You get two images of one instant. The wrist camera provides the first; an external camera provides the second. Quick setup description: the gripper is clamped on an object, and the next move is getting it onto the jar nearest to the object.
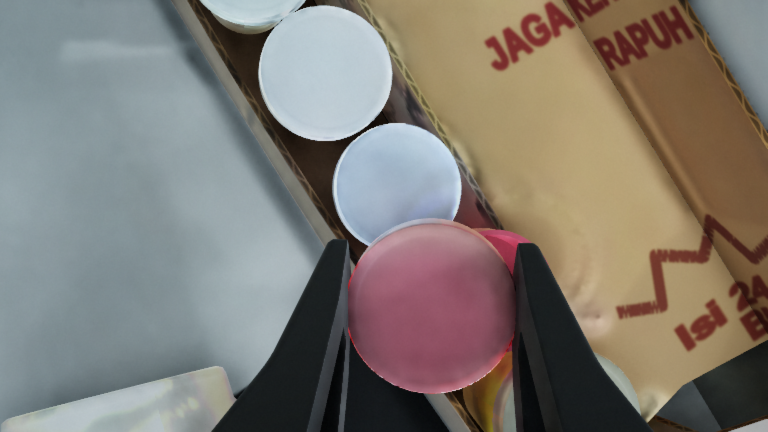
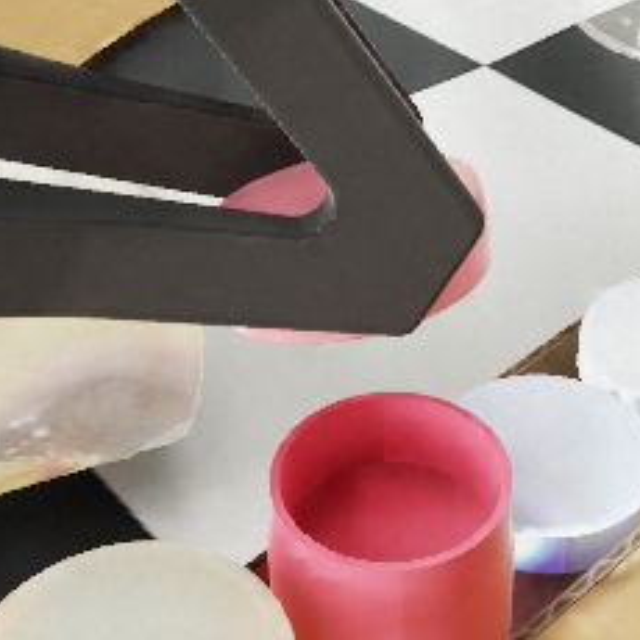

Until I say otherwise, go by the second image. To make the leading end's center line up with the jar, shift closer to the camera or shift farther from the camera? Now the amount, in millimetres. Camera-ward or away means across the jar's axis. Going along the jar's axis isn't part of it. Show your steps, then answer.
The second image: leading end at [355, 275], jar at [391, 473]
The first image: leading end at [431, 300], jar at [495, 291]
Let g be the gap along the axis, d the offset away from the second image's camera, and s the offset to the right in the second image
s ≈ -3.6 mm
In the second image it looks 20.6 mm out along the axis: 0.71 g + 0.7 d + 0.01 s = 20.6
In the first image it looks -11.4 mm out along the axis: 0.31 g - 0.95 d + 0.01 s = -11.4
Solving: g = 13.1 mm, d = 16.2 mm
Answer: 16.2 mm closer
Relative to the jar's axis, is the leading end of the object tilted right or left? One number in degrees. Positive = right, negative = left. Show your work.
Leading end at [355, 275]
10 mm back along its center line: [338, 190]
If it were straight, that would be at [354, 198]
The difference has a component of 15.6 px left
At about 9.46 px/mm, that's 15.6 / 9.46 = 1.6 mm
Its tail end leans asin(1.6 / 10) = 9° that way, so its leading end points right
Answer: 9
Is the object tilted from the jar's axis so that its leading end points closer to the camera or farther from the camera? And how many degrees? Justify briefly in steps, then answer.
If it were straight, the object would be seen about 53° from end-on
It's seen about 66° from end-on
Its tail end leans 66 - 53 = 13° farther from the camera, so its leading end points closer to the camera
Answer: 13° closer
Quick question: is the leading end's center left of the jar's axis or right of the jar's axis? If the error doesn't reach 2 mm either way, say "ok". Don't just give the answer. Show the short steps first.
Leading end at [355, 275], jar at [391, 473]
Gap along the axis ≈ 13.1 mm
Pushed straight on, it lands at [356, 369]
Its miss has a component of 33.5 px left
Scale that way ≈ 9.3 px/mm
Offset = 33.5 / 9.3 = 3.6 mm
Answer: left
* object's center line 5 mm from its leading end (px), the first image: [431, 305]
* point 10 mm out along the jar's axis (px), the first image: [511, 293]
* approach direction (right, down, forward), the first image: [-0.18, 0.04, 0.98]
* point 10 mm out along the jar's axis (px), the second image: [391, 398]
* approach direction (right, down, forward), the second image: [-0.01, 0.89, 0.45]
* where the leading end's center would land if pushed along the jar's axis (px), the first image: [415, 296]
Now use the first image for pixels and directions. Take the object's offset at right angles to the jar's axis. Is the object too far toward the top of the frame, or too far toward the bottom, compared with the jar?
Too far toward the bottom
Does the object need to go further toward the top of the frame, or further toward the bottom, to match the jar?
Further toward the top
